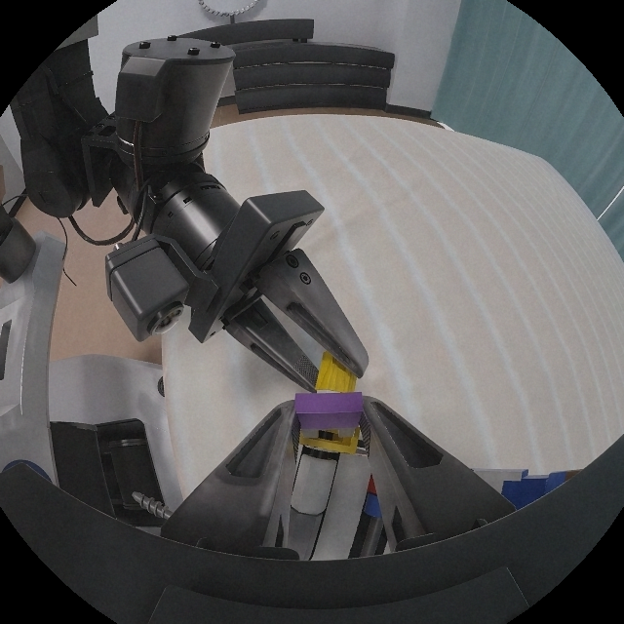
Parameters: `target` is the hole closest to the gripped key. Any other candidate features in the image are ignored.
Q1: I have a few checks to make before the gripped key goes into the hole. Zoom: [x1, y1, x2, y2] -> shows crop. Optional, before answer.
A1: [270, 380, 380, 490]
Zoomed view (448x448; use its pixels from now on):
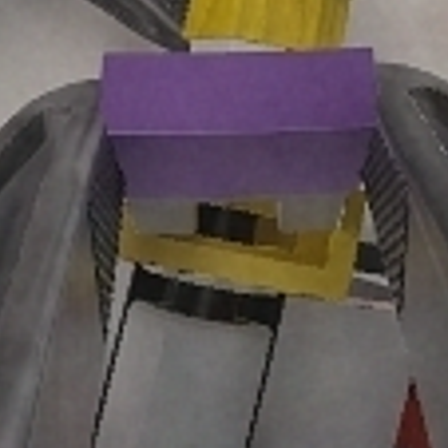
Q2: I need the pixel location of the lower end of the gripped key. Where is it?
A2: (236,225)
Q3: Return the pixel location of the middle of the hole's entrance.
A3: (234,225)
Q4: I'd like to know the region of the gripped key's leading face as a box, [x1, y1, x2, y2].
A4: [143, 212, 329, 236]
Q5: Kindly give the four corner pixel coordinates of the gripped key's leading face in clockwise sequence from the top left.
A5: (144,216), (328,212), (329,232), (143,236)
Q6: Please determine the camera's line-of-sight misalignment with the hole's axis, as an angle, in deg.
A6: 6°
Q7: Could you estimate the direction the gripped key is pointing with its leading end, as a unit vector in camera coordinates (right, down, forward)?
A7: [0.05, 0.69, 0.72]
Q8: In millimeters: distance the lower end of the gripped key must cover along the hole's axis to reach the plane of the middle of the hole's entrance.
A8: Can't tell exactly when looking along the axis: probably 0 to 11 mm. A side view would help.
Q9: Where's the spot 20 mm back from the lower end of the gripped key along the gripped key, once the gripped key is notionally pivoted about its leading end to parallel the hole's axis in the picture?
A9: (257,231)
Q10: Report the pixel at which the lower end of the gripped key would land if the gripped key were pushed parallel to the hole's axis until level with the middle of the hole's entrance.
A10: (233,225)
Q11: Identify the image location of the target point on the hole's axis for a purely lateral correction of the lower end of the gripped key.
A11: (237,226)
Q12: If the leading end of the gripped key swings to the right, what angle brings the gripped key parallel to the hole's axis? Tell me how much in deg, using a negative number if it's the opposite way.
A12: -5
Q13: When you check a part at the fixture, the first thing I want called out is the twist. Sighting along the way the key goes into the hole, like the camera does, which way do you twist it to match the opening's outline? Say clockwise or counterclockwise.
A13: clockwise
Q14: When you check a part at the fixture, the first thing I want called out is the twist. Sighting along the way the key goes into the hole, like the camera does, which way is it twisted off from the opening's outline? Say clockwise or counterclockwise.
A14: counterclockwise
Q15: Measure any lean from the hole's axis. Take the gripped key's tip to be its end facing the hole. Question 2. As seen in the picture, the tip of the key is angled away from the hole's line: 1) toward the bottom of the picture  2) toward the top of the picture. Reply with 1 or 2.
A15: 1
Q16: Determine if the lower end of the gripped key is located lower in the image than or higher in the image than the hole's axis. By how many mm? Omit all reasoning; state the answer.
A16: Higher, 0.1 mm
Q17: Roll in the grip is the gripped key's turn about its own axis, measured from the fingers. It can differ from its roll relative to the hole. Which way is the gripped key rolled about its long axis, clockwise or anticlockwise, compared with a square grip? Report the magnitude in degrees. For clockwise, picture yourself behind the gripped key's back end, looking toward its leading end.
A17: Clockwise, 2°
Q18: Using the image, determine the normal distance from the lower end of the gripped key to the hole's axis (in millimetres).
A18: 0.2 mm
